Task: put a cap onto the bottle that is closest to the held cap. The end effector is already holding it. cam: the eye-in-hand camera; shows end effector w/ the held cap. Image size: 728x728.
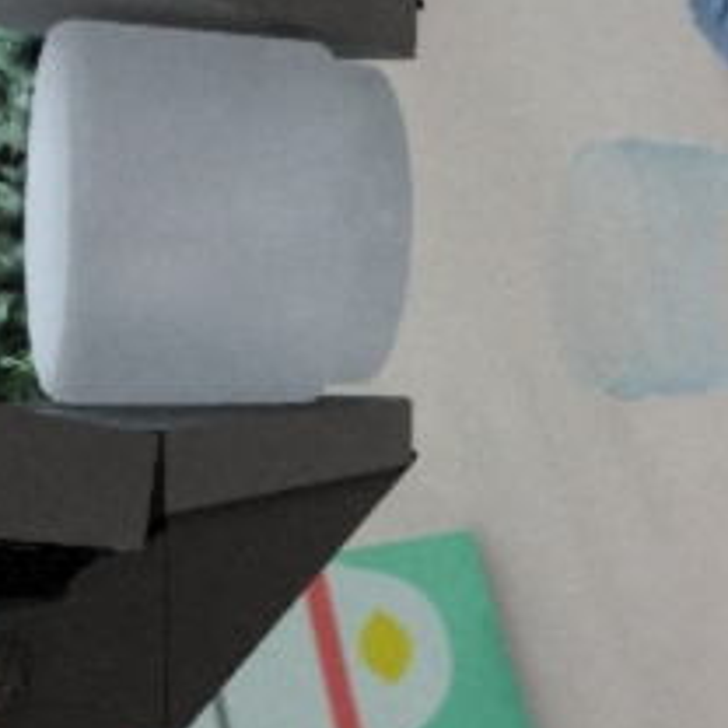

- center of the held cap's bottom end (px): (366, 225)
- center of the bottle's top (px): (615, 267)
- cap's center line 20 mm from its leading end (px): (110, 213)
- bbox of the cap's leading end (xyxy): [325, 65, 413, 384]
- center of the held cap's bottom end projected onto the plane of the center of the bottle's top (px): (608, 234)
